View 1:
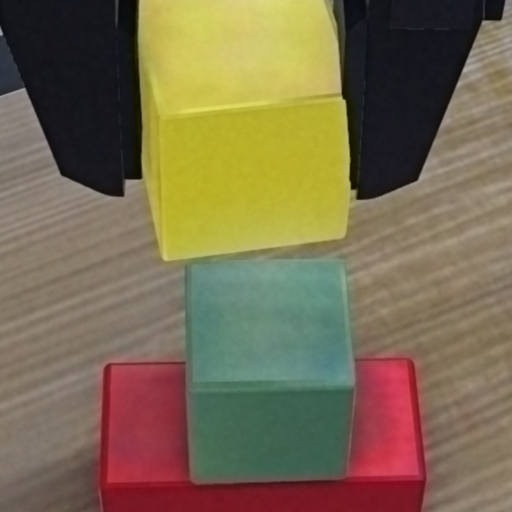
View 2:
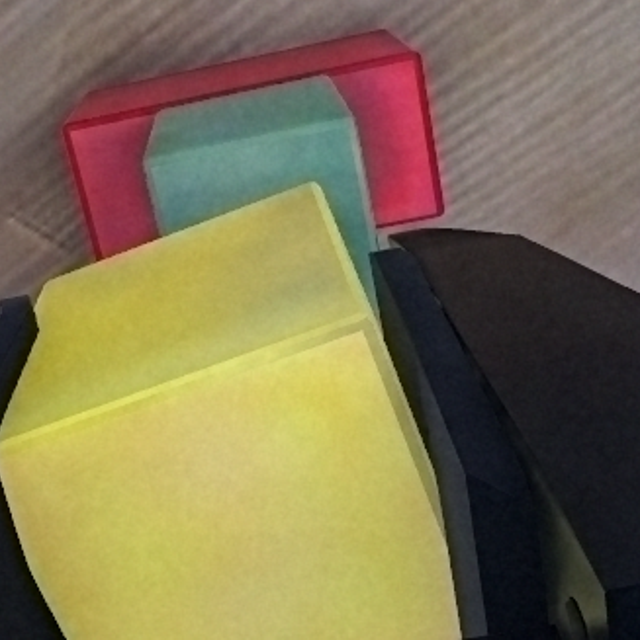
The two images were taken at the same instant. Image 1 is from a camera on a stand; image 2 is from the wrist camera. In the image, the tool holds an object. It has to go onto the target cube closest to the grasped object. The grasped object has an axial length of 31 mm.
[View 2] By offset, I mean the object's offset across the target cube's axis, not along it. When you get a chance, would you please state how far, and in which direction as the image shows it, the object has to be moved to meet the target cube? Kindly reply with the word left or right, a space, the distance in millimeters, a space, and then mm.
right 5.4 mm
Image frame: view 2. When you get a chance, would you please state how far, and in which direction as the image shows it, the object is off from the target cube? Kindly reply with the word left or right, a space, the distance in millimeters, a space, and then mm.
left 5.4 mm
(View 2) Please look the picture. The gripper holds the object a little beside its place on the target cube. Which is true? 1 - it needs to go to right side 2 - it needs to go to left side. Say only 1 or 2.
1
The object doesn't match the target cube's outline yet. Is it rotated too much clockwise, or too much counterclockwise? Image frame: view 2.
It's rotated too much counterclockwise.
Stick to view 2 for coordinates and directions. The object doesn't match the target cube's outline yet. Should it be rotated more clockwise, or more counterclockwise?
It should be rotated more clockwise.
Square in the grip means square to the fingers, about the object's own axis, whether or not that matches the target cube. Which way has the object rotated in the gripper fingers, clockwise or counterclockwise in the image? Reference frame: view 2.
Counterclockwise
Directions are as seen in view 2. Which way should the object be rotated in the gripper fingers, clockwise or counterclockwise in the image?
Clockwise
